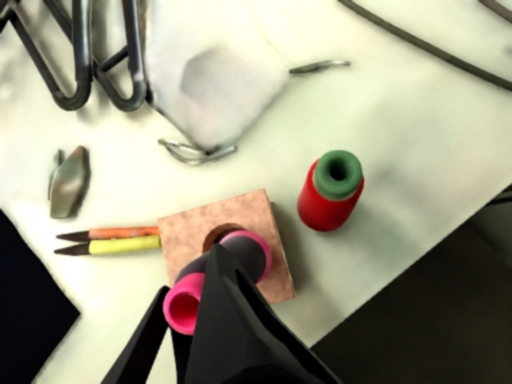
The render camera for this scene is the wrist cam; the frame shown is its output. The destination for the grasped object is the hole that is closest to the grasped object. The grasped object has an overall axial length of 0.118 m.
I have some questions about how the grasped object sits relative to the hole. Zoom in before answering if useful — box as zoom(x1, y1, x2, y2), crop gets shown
zoom(130, 150, 350, 370)
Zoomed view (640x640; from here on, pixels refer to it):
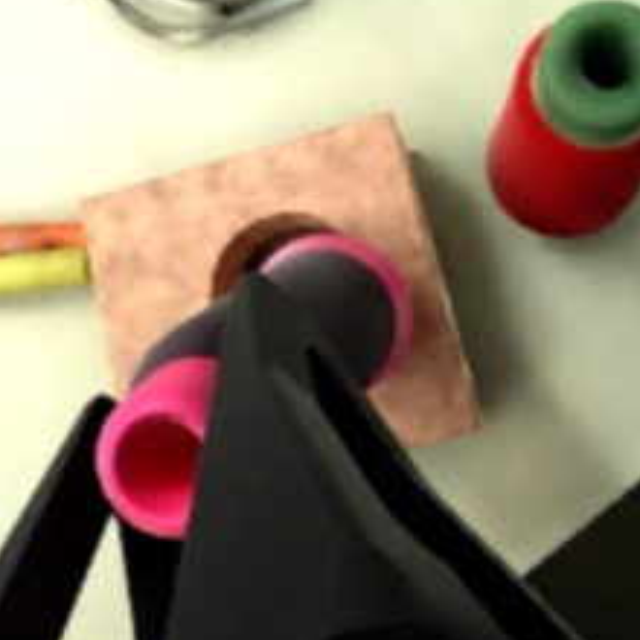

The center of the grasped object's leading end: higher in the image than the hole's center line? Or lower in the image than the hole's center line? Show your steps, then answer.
Leading end at (330, 314), hole at (288, 289)
Gap along the axis ≈ 13.1 mm
Pushed straight in, it lands at (338, 316)
Its miss has a component of 27.3 px down in the image
Scale that way ≈ 3.92 px/mm
Offset = 27.3 / 3.92 = 7.0 mm
Answer: Lower

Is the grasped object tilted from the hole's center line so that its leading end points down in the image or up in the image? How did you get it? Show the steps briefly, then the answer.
Leading end at (330, 314)
50 mm back along its center line: (277, 359)
If it were straight, that would be at (289, 302)
The difference has a component of 56.7 px down in the image
At about 5.27 px/mm, that's 56.7 / 5.27 = 10.8 mm
Its rear end leans asin(10.8 / 50) = 12° that way, so its leading end points up in the image
Answer: Up

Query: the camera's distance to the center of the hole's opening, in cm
25.8 cm

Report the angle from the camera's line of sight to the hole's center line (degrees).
12 deg

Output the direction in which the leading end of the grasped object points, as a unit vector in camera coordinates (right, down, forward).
[0.17, 0.02, 0.99]
